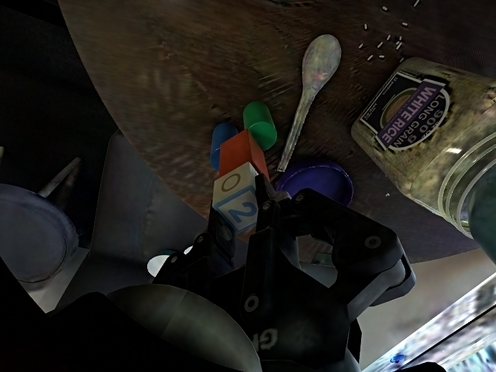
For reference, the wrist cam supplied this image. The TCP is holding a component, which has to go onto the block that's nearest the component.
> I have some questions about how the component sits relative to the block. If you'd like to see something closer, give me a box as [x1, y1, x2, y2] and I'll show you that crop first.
[180, 130, 300, 250]
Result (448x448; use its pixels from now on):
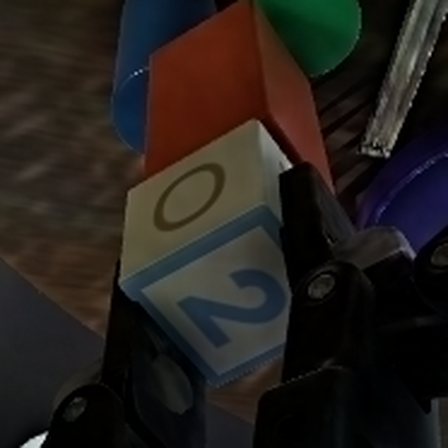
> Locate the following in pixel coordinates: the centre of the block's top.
(242, 200)
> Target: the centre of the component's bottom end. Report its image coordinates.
(232, 206)
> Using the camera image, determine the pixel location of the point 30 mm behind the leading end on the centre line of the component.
(237, 302)
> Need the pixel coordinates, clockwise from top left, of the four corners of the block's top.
(139, 182), (267, 110), (342, 217), (220, 281)
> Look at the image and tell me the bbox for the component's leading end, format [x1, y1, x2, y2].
[125, 113, 336, 289]
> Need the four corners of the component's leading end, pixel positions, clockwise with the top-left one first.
(125, 189), (256, 113), (336, 223), (211, 289)
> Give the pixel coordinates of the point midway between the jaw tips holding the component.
(238, 246)
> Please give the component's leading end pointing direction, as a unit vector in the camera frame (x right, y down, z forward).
[-0.05, -0.56, 0.82]
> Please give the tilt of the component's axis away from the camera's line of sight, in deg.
34°
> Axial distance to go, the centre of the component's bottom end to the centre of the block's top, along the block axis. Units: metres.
0.002 m
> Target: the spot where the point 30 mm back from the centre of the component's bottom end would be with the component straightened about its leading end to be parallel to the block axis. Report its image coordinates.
(239, 301)
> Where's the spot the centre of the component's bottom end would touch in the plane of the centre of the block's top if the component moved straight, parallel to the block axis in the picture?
(232, 200)
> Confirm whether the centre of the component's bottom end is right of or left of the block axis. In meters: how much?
left, 0.002 m
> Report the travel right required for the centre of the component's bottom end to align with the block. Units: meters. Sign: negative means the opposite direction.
0.002
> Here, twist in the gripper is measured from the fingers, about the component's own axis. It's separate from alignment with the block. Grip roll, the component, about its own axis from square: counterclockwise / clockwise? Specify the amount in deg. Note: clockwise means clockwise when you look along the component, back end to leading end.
counterclockwise, 1°
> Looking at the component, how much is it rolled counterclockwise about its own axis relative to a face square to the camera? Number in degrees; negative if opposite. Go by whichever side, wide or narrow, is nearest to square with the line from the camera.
30
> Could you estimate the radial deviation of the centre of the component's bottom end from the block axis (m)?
0.002 m
